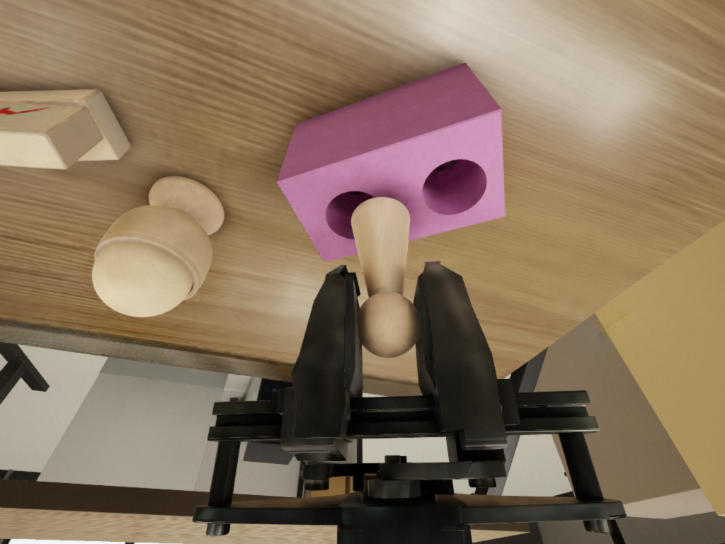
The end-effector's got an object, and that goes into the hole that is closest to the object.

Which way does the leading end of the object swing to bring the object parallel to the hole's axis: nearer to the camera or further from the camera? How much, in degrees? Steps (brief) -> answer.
If it were straight, the object would be seen about 37° from end-on
It's seen about 40° from end-on
Its rear end leans 40 - 37 = 3° further from the camera, so its leading end points nearer to the camera
=> 3° further
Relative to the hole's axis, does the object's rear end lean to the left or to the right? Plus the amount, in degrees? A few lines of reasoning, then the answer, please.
Leading end at x=380, y=221
50 mm back along its center line: x=387, y=324
If it were straight, that would be at x=386, y=319
The difference has a component of 1.2 px to the right
At about 3.2 px/mm, that's 1.2 / 3.2 = 0.4 mm
Its rear end leans asin(0.4 / 50) = 0° that way
=> 0°
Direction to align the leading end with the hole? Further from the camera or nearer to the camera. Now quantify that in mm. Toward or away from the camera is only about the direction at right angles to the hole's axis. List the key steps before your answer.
Leading end at x=380, y=221, hole at x=355, y=216
Gap along the axis ≈ 4.7 mm
Pushed straight in, it lands at x=380, y=214
Its miss has a component of 2.0 px nearer to the camera
Scale that way ≈ 1.92 px/mm
Offset = 2.0 / 1.92 = 1.0 mm
=> 1.0 mm further
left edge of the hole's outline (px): x=325, y=217
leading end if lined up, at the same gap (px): x=354, y=223
